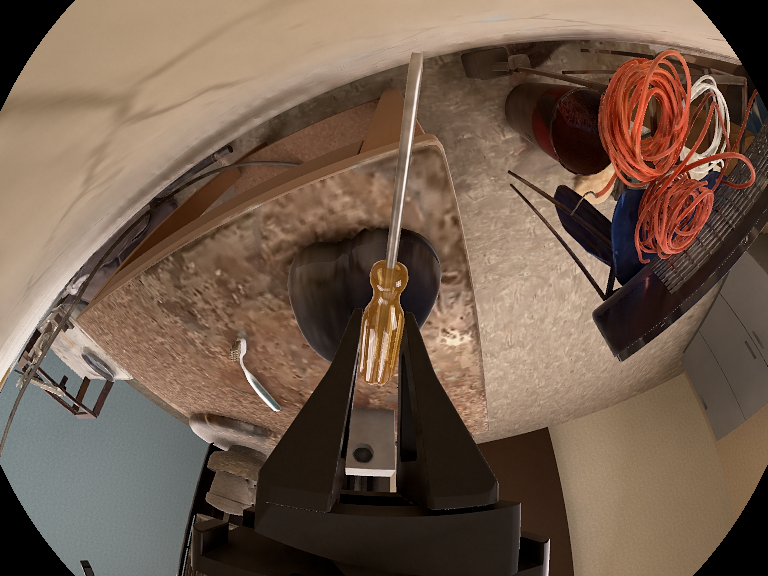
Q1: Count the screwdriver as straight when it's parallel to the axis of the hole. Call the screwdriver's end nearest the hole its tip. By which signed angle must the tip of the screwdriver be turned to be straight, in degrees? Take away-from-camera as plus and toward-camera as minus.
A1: +4°
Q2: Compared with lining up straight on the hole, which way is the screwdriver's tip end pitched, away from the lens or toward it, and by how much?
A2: Toward the lens, 4°
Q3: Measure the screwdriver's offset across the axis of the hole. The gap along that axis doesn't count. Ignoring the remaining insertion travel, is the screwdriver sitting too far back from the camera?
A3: Yes.
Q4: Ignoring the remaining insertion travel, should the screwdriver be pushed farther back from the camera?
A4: No.
